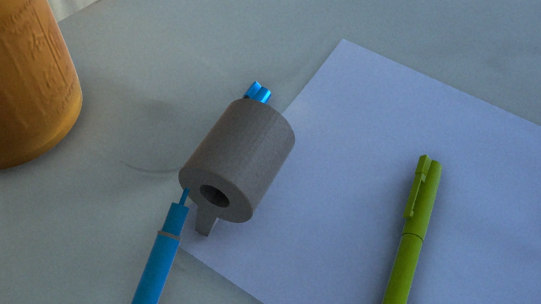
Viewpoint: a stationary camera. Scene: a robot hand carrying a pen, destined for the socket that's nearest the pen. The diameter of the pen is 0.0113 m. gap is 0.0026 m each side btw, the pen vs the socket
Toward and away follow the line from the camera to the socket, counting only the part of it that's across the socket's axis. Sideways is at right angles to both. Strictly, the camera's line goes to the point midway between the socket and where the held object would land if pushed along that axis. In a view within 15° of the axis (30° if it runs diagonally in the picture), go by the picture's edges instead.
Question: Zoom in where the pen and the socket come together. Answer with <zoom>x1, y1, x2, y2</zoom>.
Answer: <zoom>110, 150, 260, 300</zoom>
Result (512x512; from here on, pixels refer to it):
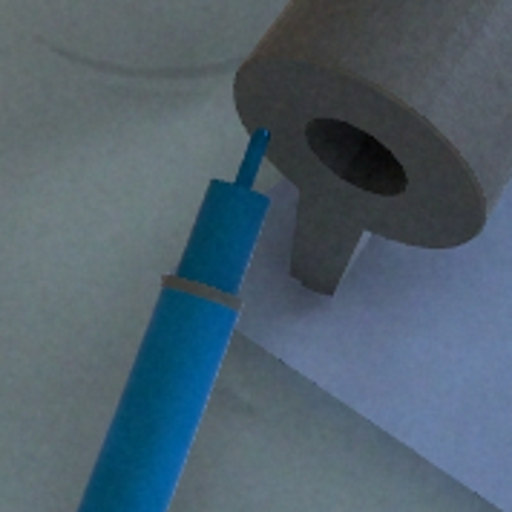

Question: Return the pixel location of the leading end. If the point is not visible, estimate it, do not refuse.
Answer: x=264, y=128

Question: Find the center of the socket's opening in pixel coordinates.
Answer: x=355, y=157

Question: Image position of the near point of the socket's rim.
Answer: x=372, y=135

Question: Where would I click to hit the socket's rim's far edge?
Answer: x=340, y=177

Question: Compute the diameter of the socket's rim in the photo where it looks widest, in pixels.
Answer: 120 px

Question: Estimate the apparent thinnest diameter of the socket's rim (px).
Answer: 52 px

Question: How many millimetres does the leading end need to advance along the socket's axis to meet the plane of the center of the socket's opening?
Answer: 2.9 mm

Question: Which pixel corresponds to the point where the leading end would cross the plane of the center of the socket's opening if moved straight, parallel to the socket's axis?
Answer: x=275, y=112

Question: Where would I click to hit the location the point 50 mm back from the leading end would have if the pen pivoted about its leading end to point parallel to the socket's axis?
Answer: x=46, y=431

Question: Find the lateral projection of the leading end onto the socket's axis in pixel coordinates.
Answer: x=345, y=173

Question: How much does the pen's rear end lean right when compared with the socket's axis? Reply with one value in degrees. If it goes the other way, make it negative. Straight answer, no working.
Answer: +15

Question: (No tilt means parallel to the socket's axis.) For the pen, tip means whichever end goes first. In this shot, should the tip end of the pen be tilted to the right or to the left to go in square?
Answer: It should be tilted to the right.

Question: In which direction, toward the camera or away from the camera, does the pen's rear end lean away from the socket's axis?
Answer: away
